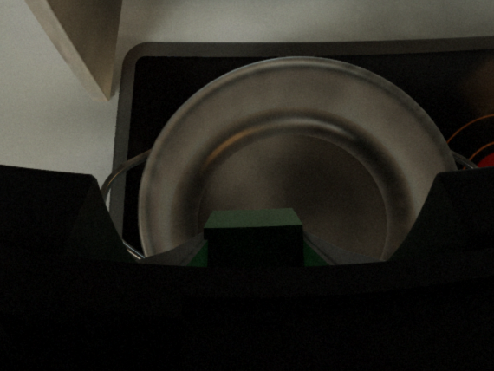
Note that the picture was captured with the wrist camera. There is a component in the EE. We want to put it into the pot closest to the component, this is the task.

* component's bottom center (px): [254, 261]
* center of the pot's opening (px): [305, 204]
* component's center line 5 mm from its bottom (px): [254, 265]
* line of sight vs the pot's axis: 12°
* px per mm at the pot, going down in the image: 2.6
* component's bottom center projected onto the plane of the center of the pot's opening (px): [254, 263]
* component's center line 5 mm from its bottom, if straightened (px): [254, 261]

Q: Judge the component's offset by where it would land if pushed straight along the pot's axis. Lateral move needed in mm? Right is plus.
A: 18.6 mm

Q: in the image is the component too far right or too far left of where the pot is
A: too far left

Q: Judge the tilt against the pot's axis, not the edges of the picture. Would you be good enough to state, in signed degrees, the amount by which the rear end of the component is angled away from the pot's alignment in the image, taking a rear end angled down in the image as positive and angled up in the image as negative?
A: +17°

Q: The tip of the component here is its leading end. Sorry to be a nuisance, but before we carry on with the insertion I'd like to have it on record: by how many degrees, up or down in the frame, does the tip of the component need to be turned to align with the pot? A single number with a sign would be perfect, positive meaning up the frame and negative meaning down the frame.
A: -17°

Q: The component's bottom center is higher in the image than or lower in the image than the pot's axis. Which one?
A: lower
